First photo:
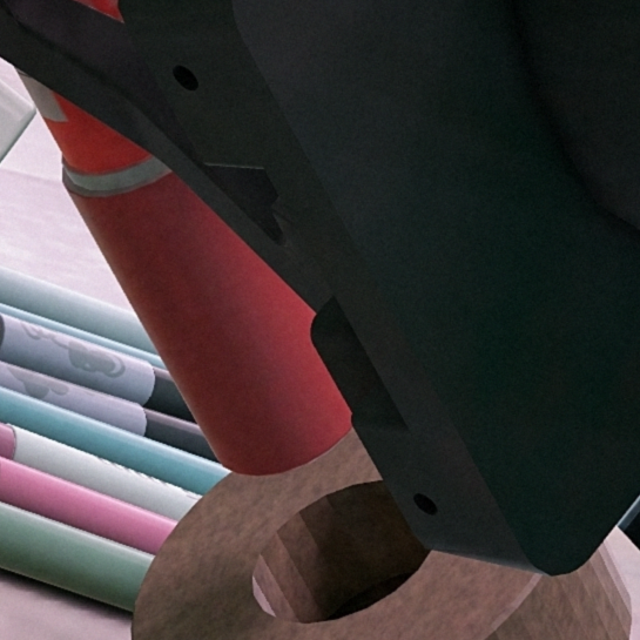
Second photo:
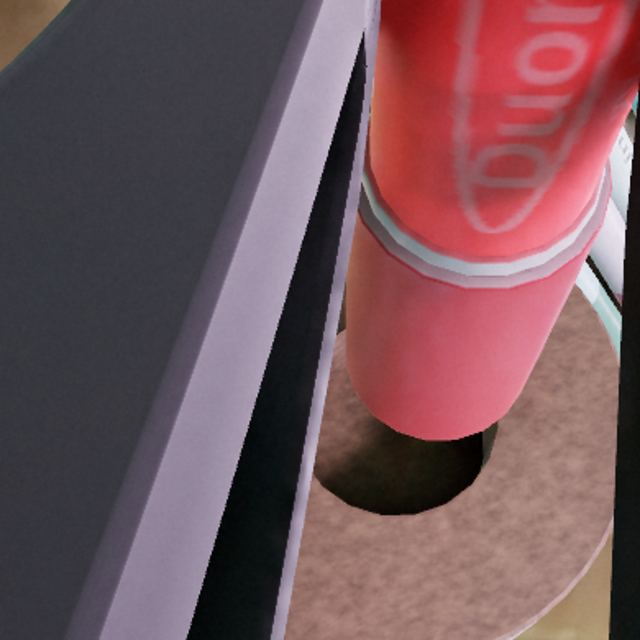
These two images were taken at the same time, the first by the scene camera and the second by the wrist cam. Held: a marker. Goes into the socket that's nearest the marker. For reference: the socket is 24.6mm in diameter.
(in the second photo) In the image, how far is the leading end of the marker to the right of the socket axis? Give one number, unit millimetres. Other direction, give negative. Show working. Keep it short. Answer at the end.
Leading end at [437, 353], socket at [396, 413]
Gap along the axis ≈ 17.3 mm
Pushed straight in, it lands at [426, 399]
Its miss has a component of 26.6 px to the right
Scale that way ≈ 8.24 px/mm
Offset = 26.6 / 8.24 = 3.2 mm
Final answer: 3.2
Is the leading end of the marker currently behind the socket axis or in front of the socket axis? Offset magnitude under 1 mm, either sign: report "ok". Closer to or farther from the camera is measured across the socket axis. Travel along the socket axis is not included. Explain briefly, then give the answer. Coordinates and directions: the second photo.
The second photo: leading end at [437, 353], socket at [396, 413]
The first photo: leading end at [293, 424], socket at [345, 550]
Let g be the gap along the axis, d the offset away from the second photo's camera, and s the offset to the right in the second photo
s ≈ 3.2 mm
In the second photo it looks 7.0 mm out along the axis: 0.28 g + 0.96 d - 0.04 s = 7.0
In the first photo it looks 16.2 mm out along the axis: 0.81 g + 0.51 d + 0.27 s = 16.2
Solving: g = 17.5 mm, d = 2.3 mm
Final answer: behind
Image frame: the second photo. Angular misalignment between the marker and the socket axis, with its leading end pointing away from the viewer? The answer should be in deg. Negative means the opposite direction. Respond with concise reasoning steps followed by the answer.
Leading end at [437, 353]
50 mm back along its center line: [491, 123]
If it were straight, that would be at [492, 117]
The difference has a component of 5.6 px toward the viewer
At about 12.42 px/mm, that's 5.6 / 12.42 = 0.5 mm
Its tail end leans asin(0.5 / 50) = 1° that way, so its leading end points away from the viewer
Final answer: 1
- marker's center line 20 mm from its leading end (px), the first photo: [225, 298]
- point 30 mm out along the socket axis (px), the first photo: [244, 366]
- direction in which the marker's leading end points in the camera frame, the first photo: [0.40, 0.74, 0.54]
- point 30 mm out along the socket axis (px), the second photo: [410, 326]
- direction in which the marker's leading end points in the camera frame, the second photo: [-0.08, 0.39, 0.92]
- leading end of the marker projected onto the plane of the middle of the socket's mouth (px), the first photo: [349, 528]
